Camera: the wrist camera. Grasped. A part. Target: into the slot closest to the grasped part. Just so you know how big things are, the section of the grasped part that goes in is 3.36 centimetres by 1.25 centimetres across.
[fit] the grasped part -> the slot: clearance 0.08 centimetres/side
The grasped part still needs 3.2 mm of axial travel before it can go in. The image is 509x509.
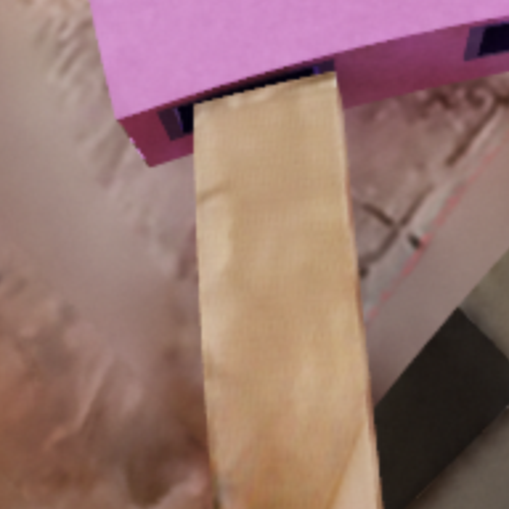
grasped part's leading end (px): (268, 98)
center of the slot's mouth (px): (249, 99)
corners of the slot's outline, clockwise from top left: (171, 109), (318, 65), (322, 92), (184, 133)
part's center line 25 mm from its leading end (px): (274, 187)
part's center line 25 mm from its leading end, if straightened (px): (295, 189)

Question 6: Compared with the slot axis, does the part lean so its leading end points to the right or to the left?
right

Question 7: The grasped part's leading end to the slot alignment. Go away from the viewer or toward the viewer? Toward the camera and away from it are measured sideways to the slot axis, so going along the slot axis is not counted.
away

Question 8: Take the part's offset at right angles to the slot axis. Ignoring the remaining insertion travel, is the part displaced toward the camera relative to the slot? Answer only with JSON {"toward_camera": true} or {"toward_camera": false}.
{"toward_camera": true}

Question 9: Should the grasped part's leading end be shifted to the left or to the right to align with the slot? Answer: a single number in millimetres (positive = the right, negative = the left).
-4.4

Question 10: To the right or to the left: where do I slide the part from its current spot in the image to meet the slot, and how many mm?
To the left, 4.4 mm

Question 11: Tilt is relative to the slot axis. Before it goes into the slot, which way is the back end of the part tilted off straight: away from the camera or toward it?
The back end is tilted 8° toward the camera.

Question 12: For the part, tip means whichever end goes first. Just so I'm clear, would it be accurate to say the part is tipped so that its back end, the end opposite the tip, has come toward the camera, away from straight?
Yes

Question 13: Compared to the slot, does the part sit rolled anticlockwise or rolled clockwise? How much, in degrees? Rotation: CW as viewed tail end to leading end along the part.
6 deg anticlockwise

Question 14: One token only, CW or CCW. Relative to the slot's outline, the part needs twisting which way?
CW
